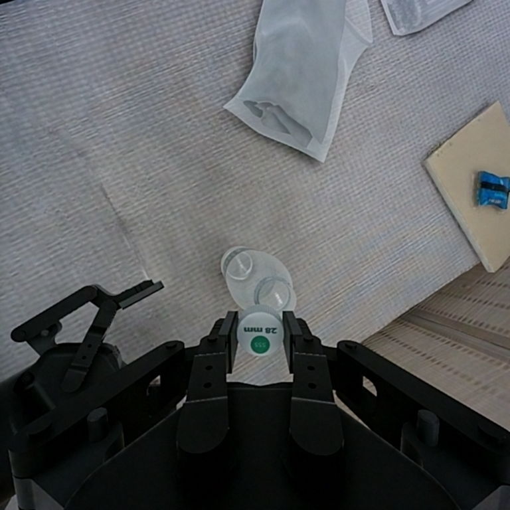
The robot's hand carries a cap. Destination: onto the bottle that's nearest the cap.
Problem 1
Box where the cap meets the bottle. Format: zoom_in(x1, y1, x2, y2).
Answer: zoom_in(170, 230, 330, 390)
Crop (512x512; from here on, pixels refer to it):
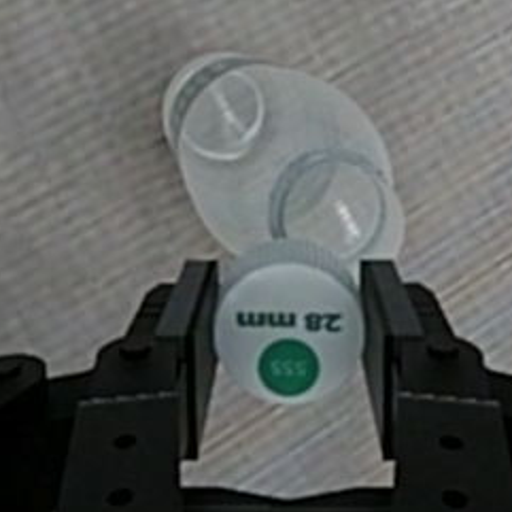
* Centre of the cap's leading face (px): x=288, y=306
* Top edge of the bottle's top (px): x=351, y=171
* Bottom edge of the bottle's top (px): x=350, y=285
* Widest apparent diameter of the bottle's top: 115 px
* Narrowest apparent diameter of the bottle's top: 106 px
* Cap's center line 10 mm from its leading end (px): x=289, y=326
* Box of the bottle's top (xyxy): [295, 172, 405, 285]
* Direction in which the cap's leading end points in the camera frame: [0.02, -0.11, 0.99]
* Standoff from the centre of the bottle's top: 0.57 cm
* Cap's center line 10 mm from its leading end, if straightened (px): x=300, y=323
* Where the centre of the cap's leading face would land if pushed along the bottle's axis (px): x=283, y=296
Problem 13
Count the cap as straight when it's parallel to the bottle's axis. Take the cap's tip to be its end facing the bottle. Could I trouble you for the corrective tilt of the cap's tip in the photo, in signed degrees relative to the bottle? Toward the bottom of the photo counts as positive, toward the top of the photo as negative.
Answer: +3°
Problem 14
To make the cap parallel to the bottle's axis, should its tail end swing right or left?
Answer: Right
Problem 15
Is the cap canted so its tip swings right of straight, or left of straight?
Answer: Right
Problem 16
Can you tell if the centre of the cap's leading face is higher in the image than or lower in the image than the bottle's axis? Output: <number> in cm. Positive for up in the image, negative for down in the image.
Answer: -1.46
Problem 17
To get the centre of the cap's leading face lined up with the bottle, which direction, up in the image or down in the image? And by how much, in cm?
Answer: Up, 1.46 cm
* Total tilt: 14°
